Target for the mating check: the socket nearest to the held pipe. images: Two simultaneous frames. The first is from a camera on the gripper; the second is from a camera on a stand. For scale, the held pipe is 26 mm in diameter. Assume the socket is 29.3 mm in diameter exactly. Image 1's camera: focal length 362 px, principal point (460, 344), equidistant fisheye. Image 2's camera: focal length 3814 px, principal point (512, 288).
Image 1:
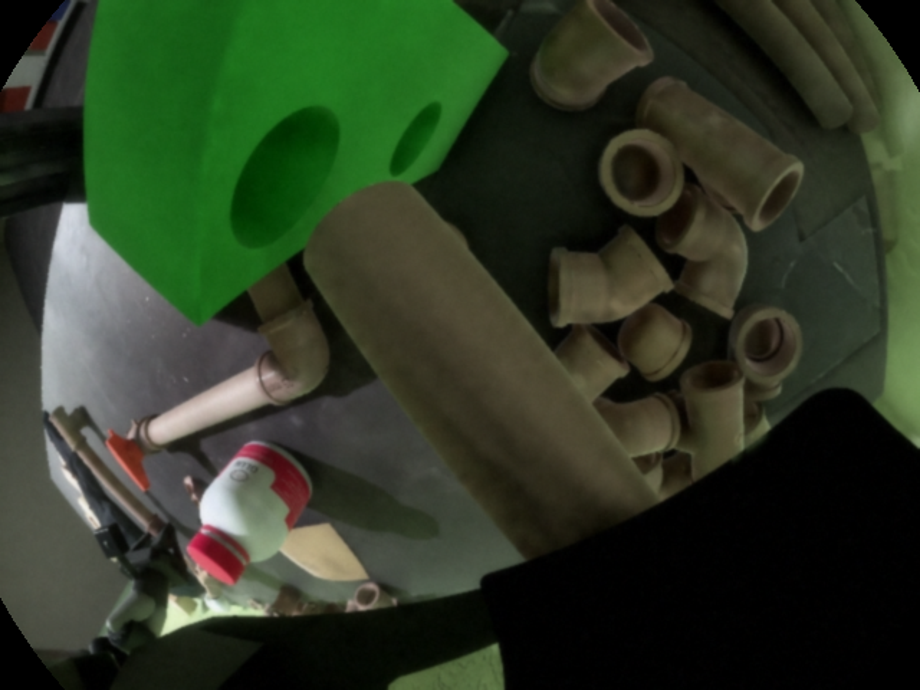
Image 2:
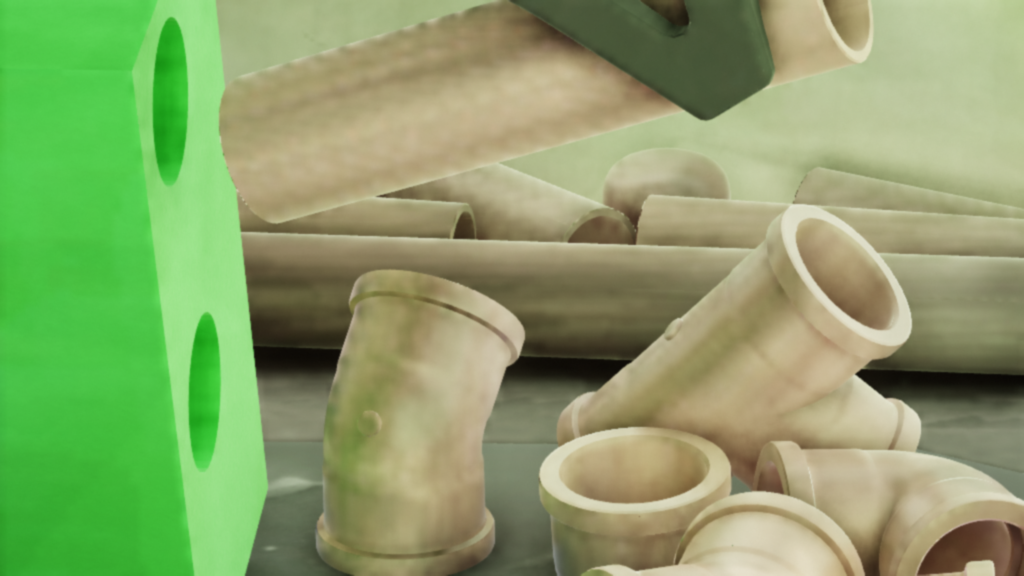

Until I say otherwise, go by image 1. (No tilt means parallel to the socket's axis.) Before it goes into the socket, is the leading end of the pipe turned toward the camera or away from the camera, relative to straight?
away

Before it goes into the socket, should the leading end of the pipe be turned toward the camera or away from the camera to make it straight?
toward

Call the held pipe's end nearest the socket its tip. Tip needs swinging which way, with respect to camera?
Toward the camera.

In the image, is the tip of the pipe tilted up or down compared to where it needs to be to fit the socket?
up

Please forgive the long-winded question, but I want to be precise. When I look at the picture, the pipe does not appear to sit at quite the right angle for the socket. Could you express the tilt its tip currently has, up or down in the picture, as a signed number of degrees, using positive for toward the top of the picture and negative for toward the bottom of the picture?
+17.2°

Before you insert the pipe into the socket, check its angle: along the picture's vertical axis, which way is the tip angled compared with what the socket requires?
Up

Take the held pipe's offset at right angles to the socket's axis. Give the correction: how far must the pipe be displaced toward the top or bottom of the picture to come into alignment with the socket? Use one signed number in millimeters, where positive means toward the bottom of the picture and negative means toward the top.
-1.4 mm

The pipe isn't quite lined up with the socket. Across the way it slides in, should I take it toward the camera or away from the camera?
toward
